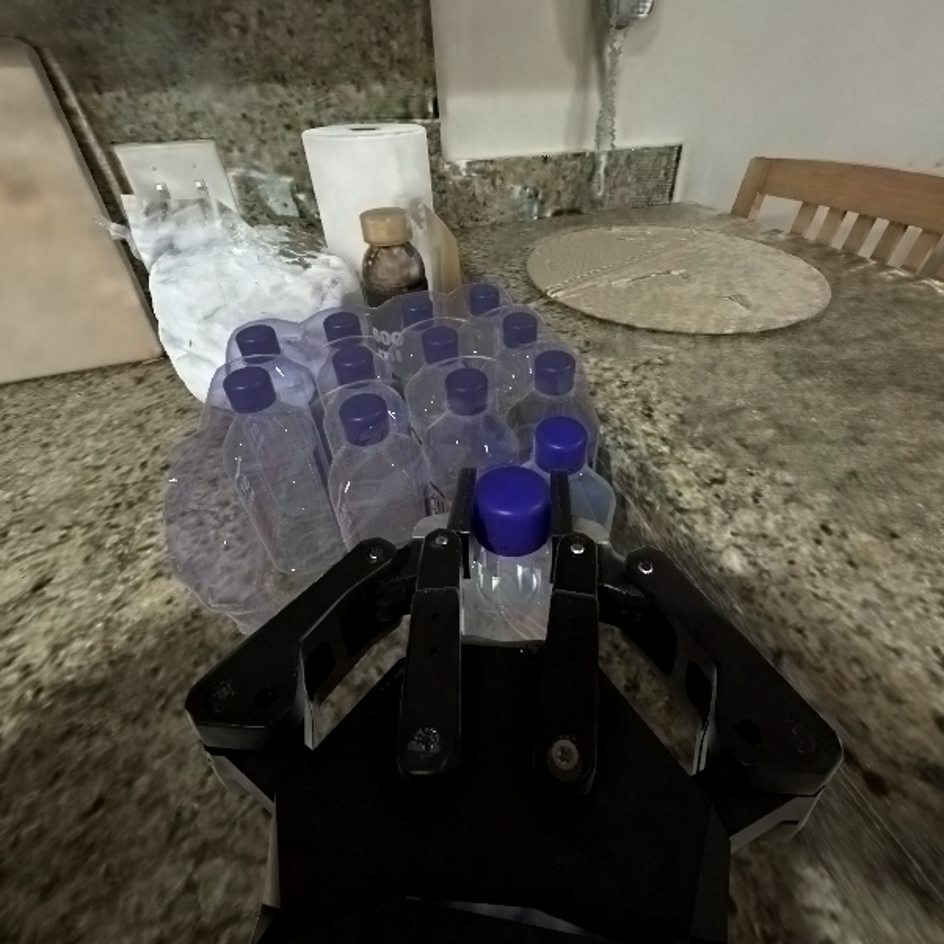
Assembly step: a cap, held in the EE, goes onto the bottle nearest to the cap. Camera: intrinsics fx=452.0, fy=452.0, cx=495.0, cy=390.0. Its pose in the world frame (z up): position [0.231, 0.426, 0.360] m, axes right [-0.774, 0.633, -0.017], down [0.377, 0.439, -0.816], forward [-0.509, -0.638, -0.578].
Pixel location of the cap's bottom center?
[511, 528]
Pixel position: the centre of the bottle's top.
[507, 556]
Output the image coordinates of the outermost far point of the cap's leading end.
[511, 502]
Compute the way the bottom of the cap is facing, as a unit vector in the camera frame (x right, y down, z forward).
[0.00, 0.89, 0.45]
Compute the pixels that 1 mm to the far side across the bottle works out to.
2.2
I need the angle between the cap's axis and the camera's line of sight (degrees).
47
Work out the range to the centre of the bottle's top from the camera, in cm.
19.6 cm
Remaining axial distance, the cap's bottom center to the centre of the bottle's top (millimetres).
17.9 mm
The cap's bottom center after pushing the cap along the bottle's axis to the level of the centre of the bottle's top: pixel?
[511, 556]
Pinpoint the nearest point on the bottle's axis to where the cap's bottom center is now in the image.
[506, 528]
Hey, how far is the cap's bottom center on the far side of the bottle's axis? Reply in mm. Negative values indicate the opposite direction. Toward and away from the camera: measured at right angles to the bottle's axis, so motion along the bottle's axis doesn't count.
0.0
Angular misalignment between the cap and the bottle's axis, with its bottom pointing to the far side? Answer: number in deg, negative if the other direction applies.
-9
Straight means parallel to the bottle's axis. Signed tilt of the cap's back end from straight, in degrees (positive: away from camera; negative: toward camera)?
+9°
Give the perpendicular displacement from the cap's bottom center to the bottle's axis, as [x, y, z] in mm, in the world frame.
[1.3, -1.2, 0.0]
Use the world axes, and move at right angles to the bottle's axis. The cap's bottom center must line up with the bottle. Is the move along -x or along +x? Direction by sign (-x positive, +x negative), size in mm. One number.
-1.3
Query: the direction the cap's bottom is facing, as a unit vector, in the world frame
[0.11, 0.11, -0.99]
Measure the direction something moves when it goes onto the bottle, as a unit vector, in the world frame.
[0.00, 0.00, -1.00]
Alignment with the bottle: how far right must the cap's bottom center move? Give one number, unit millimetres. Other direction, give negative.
-1.8
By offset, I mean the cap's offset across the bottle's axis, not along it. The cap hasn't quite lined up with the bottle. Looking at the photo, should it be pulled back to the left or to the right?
It should be pulled back to the left.
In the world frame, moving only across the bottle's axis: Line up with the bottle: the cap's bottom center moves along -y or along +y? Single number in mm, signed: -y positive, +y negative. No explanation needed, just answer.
1.2
